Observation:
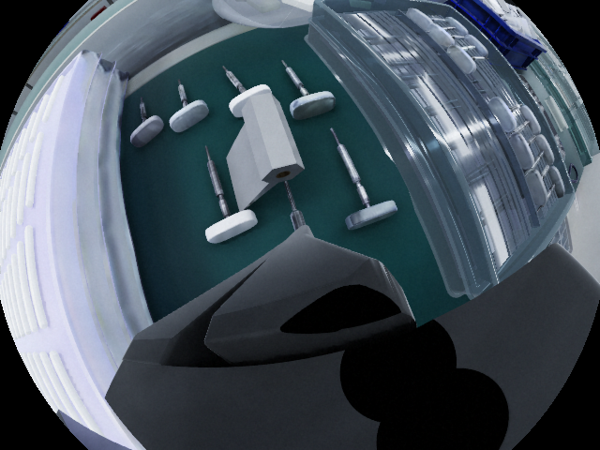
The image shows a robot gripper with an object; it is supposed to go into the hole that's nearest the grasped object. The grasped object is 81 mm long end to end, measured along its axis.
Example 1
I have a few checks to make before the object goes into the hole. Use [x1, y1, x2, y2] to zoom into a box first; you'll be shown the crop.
[240, 150, 340, 250]
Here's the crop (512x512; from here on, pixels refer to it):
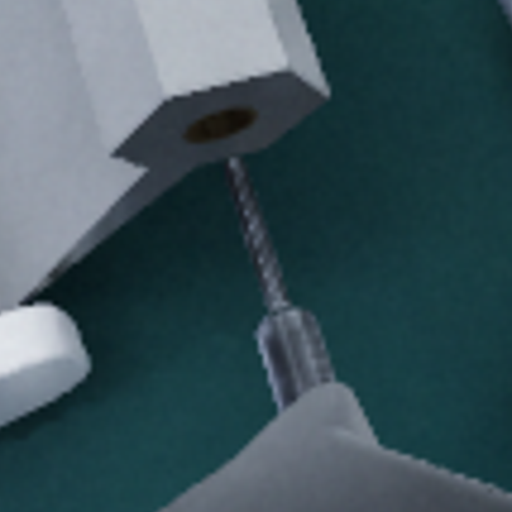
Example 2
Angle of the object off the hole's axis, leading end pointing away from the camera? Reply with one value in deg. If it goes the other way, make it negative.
12
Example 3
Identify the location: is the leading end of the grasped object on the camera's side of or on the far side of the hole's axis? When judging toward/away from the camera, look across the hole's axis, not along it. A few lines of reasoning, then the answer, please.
Leading end at (232, 160), hole at (220, 125)
Gap along the axis ≈ 2.8 mm
Pushed straight in, it lands at (224, 137)
Its miss has a component of 12.1 px away from the camera
Scale that way ≈ 3.43 px/mm
Offset = 12.1 / 3.43 = 3.5 mm
Answer: far side
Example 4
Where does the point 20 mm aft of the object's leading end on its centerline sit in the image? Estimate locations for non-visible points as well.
(287, 332)
